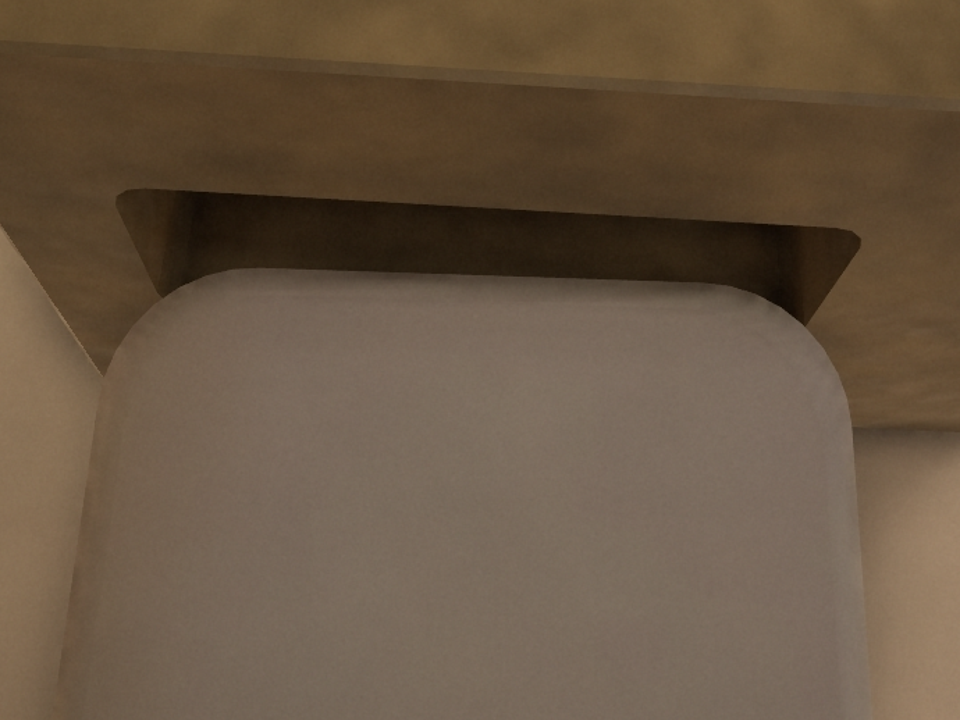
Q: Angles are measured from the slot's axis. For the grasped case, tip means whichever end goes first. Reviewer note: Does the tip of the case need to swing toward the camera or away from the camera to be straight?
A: The tip needs to swing 8° away from the camera.
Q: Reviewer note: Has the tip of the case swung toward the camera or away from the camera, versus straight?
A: The tip has swung 8° toward the camera.
